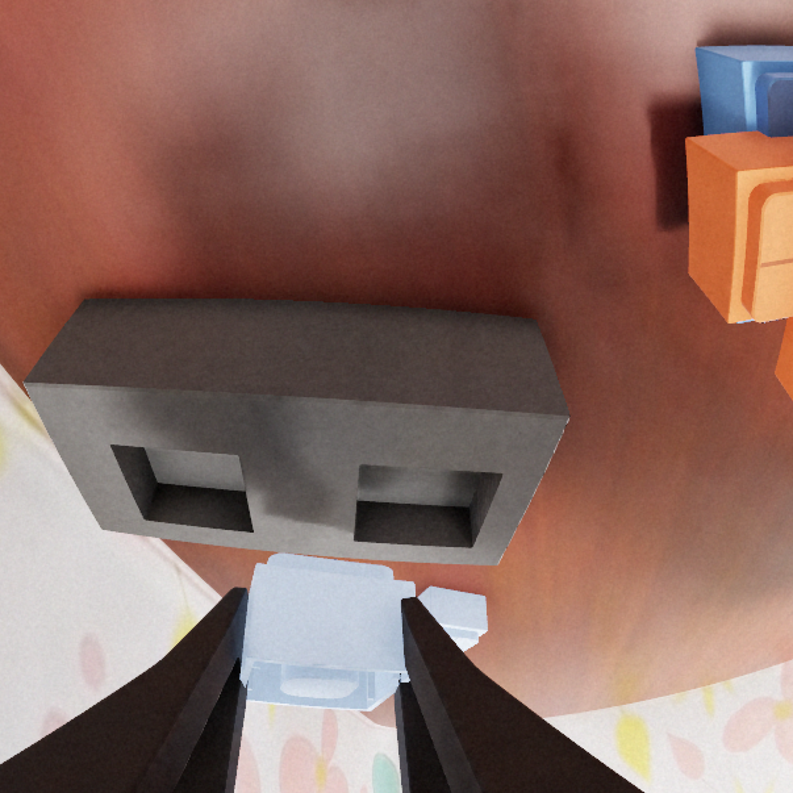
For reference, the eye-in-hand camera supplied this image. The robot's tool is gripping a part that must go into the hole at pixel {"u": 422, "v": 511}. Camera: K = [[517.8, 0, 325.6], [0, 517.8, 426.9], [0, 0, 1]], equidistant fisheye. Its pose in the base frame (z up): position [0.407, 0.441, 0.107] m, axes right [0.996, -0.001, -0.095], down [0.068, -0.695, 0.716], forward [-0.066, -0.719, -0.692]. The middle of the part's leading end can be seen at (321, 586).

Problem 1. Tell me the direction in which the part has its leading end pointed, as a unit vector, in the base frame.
[-0.08, -0.02, -1.00]

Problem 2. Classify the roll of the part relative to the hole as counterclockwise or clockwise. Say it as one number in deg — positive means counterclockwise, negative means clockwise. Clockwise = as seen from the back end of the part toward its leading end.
-13

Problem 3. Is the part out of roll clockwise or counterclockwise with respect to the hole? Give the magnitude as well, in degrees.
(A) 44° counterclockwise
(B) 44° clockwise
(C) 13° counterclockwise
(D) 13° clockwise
D

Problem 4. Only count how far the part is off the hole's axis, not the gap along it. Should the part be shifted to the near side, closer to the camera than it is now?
No

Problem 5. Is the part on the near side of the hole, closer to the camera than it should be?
Yes

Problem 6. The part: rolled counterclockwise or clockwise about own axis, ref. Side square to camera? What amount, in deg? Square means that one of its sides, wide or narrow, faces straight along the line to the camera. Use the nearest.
Clockwise, 12°

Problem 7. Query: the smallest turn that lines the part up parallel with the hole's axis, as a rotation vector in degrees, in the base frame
[1, -4, 0]

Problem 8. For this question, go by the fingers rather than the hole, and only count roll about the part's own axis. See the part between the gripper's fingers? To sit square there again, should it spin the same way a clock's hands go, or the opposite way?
It should spin the opposite way to a clock's hands, by 13°.

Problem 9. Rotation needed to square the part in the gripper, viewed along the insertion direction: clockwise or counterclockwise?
Counterclockwise

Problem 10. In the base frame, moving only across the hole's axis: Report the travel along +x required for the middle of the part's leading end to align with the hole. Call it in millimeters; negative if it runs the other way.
23

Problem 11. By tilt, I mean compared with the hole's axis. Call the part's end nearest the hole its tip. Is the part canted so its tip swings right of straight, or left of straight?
Left

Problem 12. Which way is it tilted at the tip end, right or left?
left

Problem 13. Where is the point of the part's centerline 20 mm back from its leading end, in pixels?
(319, 671)

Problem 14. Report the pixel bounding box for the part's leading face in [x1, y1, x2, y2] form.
[255, 549, 397, 615]

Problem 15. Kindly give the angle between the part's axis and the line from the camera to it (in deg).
63°

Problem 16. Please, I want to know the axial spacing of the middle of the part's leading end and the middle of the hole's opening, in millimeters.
25 mm

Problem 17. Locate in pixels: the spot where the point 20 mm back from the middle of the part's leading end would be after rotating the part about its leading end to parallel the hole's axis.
(311, 671)

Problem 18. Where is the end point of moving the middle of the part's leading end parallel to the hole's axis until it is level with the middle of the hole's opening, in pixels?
(331, 497)
